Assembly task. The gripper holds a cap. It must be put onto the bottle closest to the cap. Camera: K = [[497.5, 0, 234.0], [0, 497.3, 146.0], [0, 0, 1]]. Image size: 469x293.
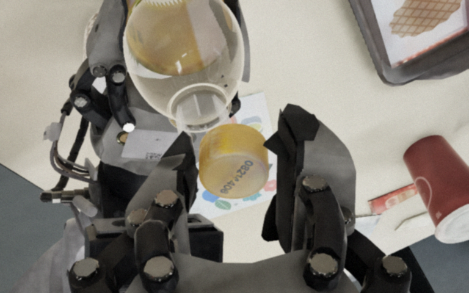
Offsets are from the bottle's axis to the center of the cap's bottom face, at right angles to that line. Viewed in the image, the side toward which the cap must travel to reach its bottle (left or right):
Left

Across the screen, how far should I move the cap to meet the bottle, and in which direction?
10 mm to the left

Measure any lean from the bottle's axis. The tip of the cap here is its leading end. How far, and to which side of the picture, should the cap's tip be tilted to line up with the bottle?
12° to the left

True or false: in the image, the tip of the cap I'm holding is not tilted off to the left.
True

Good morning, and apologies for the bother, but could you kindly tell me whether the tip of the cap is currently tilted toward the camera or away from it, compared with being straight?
Away
